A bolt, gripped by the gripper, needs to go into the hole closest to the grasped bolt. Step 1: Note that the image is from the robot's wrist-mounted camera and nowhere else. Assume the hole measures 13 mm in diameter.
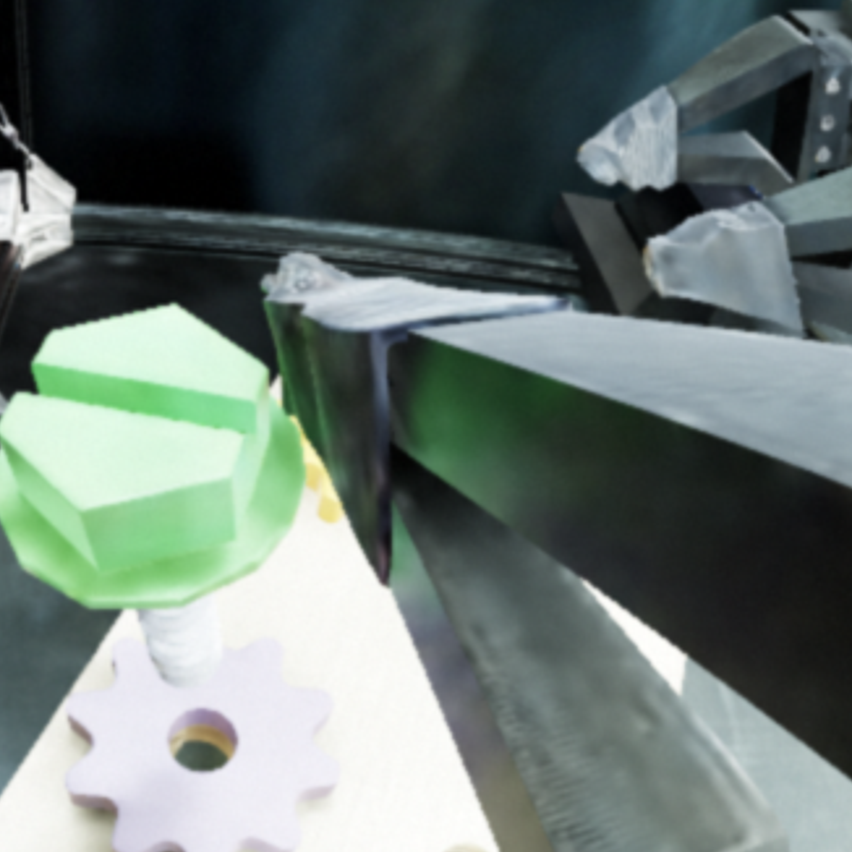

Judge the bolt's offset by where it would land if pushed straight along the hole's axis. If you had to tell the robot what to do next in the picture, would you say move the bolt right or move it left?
I'd say move it right.

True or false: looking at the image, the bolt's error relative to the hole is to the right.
False

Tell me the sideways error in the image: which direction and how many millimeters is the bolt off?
Left, 4.0 mm

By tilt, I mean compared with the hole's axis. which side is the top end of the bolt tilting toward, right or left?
left

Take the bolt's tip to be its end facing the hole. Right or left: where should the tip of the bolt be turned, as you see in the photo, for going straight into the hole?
left

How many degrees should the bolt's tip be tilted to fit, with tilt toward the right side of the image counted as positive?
-7°

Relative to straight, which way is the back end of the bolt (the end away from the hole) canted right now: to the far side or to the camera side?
Camera side

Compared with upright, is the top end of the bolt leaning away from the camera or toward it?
toward

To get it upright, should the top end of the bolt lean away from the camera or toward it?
away
